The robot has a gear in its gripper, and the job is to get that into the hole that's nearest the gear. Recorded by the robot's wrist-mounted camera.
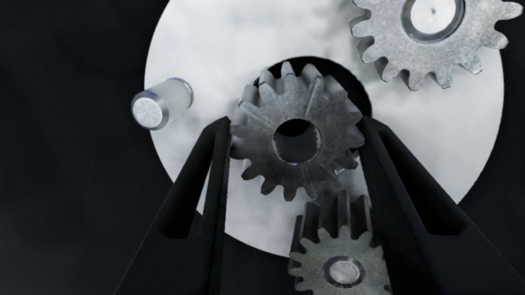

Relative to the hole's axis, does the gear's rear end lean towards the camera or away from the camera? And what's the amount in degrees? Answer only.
4.9 degrees towards

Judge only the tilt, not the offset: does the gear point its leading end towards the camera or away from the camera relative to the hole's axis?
Away

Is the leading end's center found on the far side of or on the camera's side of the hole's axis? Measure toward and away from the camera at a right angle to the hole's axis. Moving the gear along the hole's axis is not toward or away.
Camera's side

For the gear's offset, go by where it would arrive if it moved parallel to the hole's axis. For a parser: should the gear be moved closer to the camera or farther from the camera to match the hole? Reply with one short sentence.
It should be moved farther from the camera.

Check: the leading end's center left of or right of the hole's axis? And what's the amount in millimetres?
6 mm left
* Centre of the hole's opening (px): x=305, y=121
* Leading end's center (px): x=291, y=118
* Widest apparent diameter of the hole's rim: 129 px
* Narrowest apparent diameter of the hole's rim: 120 px
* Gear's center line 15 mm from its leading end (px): x=294, y=130
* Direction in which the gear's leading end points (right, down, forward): [0.02, -0.36, 0.93]
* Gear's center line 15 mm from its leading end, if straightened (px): x=286, y=132
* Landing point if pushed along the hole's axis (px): x=293, y=114
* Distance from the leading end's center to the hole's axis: 6 mm
